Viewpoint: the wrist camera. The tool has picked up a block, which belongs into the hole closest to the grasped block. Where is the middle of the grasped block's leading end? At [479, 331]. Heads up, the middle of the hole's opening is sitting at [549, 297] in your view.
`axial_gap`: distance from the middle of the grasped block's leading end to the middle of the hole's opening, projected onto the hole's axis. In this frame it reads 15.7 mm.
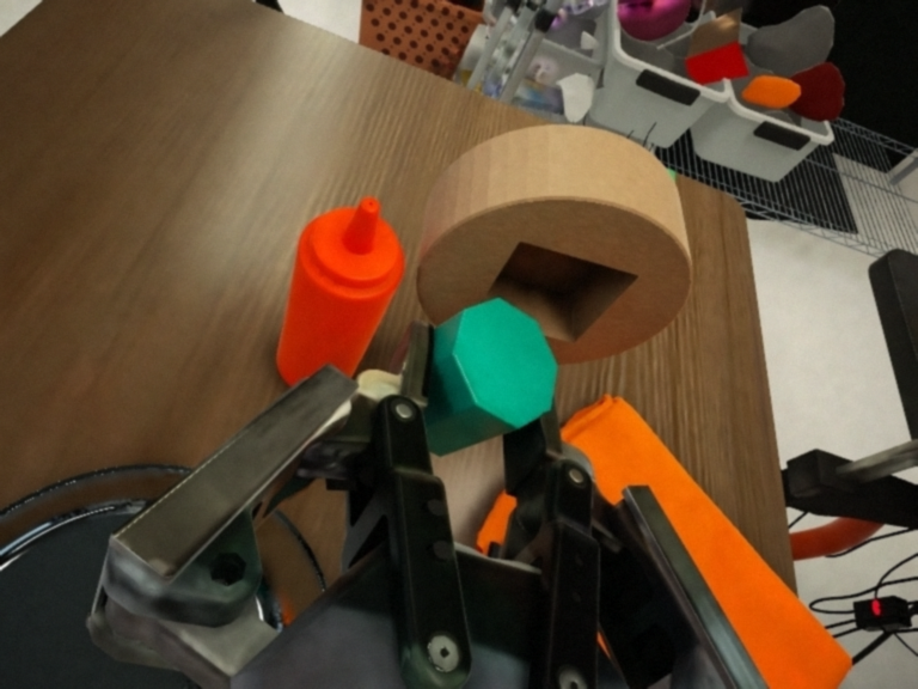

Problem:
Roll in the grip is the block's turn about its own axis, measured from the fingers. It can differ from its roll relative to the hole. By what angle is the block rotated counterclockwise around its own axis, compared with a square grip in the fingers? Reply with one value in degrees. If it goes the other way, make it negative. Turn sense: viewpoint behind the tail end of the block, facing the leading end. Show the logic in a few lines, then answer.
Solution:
Across its leading end, its midline runs from [458, 319] to [501, 344]
Square in the fingers, that would run from [455, 321] to [504, 342]
So it's rolled about 12° clockwise
Final answer: -12

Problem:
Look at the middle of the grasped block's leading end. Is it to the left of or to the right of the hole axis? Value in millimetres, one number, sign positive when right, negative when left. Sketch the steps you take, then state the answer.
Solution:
Leading end at [479, 331], hole at [549, 297]
Gap along the axis ≈ 15.7 mm
Pushed straight in, it lands at [482, 294]
Its miss has a component of 67.7 px left
Scale that way ≈ 2.91 px/mm
Offset = 67.7 / 2.91 = 23.3 mm
Final answer: -23.3

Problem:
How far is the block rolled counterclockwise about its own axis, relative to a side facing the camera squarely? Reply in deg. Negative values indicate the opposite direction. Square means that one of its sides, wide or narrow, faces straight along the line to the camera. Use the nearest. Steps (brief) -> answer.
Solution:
Across its leading end, its midline runs from [458, 319] to [501, 344]
Square to the camera, that would run from [452, 326] to [507, 337]
So it's rolled about 31° clockwise
Final answer: -31

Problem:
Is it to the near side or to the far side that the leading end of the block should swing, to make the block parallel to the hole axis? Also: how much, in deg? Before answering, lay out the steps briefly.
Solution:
If it were straight, the block would be seen about 56° from end-on
It's seen about 56° from end-on
Its tail end leans 56 - 56 = 0°
Final answer: 0°

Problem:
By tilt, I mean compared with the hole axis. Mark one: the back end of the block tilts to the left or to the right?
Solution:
left

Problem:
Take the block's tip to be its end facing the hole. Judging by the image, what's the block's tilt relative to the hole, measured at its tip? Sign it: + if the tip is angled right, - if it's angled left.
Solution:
7°

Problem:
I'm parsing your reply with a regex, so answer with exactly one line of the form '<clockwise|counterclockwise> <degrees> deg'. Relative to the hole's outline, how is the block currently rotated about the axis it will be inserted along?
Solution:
clockwise 18 deg

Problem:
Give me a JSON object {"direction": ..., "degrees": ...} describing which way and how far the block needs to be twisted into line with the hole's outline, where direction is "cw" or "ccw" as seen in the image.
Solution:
{"direction": "ccw", "degrees": 18}

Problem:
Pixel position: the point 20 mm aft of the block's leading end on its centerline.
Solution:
[469, 383]

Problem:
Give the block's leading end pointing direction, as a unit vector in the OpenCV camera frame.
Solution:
[0.19, -0.83, 0.53]

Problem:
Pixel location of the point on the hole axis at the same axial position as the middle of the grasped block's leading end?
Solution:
[550, 335]

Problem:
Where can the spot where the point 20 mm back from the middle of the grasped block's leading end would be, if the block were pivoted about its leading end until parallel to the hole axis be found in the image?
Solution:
[476, 385]
